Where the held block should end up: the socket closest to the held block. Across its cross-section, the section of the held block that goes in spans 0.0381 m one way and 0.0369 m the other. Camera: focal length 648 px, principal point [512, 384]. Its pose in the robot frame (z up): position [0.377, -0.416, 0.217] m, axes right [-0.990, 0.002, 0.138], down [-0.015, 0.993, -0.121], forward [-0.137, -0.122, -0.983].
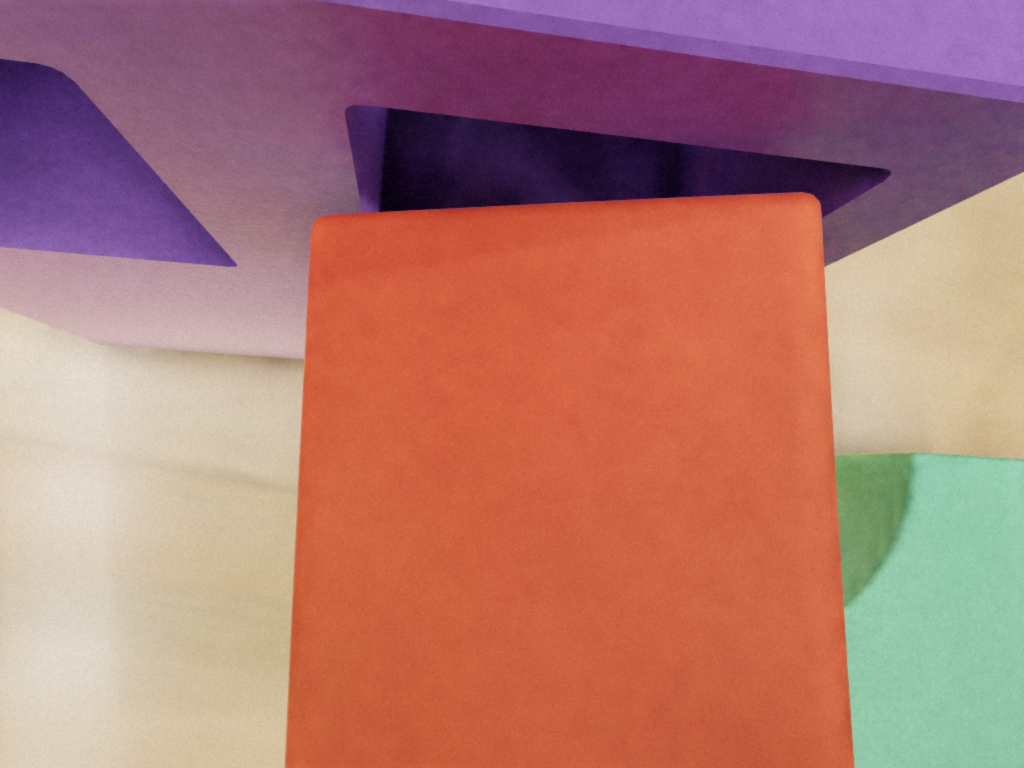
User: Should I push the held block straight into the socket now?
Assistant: No. Roll the held block 16 degrees clockwise, as seen from its back end. Then push it straight in.

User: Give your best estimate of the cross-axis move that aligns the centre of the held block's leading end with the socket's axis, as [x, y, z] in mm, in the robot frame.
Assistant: [-0.1, 0.0, 0.3]

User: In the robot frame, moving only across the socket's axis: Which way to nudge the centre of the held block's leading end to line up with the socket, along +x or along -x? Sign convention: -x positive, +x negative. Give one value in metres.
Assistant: 0.0001

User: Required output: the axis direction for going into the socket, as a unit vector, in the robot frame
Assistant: [-0.05, -1.00, 0.00]

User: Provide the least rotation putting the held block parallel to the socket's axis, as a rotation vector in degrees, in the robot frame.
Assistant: [-1, 0, -2]
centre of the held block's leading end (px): [564, 277]
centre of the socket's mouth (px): [566, 239]
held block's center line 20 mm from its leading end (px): [563, 481]
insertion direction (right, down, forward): [0.05, -0.99, 0.13]
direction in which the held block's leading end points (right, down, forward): [0.01, -0.99, 0.14]
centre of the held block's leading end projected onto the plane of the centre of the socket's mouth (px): [565, 240]
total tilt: 2 degrees
